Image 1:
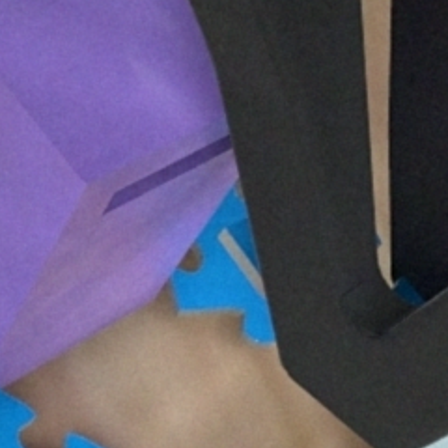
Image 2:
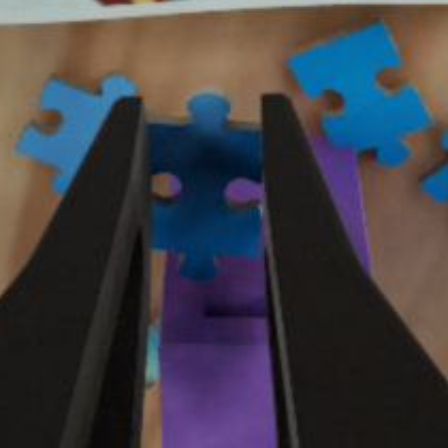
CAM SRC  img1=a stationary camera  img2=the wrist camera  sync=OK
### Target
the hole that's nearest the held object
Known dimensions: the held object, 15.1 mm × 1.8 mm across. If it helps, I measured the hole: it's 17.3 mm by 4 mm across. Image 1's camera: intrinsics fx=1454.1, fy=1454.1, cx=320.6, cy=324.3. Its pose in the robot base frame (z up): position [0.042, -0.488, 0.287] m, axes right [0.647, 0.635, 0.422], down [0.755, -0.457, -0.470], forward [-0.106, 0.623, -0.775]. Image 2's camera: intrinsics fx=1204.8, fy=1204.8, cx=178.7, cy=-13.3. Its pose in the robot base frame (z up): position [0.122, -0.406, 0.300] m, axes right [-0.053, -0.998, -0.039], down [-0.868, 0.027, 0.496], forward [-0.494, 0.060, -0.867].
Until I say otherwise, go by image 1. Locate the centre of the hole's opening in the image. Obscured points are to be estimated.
(178, 168)

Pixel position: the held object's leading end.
(248, 166)

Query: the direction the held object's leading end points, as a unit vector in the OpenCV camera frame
[-0.59, -0.79, 0.17]

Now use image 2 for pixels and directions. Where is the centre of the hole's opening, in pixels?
(269, 306)

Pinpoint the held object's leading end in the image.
(197, 276)

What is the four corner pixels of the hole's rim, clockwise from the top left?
(203, 294), (335, 296), (338, 318), (202, 317)

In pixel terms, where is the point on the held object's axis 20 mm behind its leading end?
(205, 156)

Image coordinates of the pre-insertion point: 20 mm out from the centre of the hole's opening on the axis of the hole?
(272, 184)

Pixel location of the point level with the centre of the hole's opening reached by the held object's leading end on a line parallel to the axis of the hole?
(197, 287)

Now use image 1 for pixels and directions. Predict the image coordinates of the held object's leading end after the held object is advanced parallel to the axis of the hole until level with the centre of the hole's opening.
(235, 151)

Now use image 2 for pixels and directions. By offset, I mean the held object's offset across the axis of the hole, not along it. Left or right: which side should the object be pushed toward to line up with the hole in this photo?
right

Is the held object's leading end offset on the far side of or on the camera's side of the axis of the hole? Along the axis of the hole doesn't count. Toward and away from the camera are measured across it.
Far side

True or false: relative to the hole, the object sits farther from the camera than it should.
True

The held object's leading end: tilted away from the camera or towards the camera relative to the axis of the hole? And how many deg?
1° away

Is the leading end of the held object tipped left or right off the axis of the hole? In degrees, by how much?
4° left
